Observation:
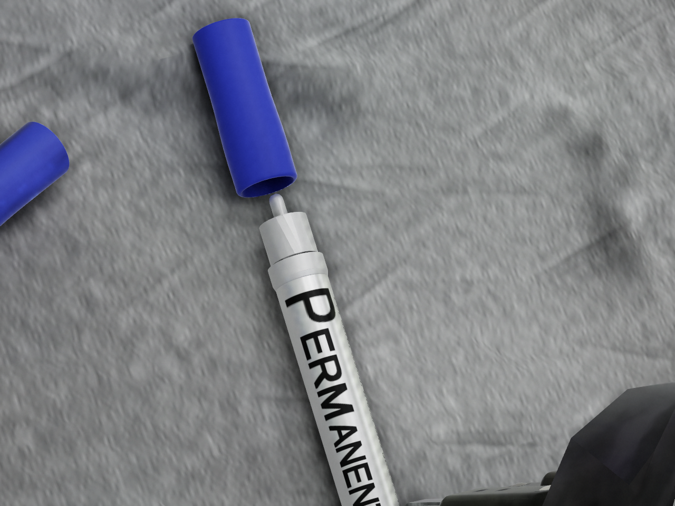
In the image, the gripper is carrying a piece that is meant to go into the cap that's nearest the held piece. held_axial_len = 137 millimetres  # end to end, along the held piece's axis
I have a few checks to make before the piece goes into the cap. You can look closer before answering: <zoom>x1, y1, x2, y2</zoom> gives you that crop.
<zoom>190, 130, 410, 350</zoom>
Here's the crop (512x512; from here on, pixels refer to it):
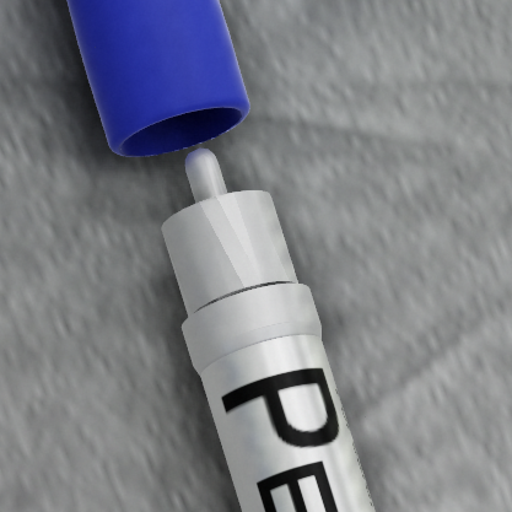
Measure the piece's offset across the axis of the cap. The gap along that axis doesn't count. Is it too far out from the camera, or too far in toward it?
Too far in toward the camera, 1 mm.
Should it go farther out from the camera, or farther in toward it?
Farther out from the camera, 1 mm.
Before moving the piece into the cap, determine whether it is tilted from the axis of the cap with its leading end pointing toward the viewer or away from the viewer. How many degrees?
away, 1.2°
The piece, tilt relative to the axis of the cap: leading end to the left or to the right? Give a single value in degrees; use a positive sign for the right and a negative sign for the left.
-0.4
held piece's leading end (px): x=196, y=149
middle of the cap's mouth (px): x=181, y=131
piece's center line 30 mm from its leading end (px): x=273, y=396
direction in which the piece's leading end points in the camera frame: [-0.29, -0.92, 0.25]
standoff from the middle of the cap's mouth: 3 mm
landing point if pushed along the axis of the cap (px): x=189, y=126
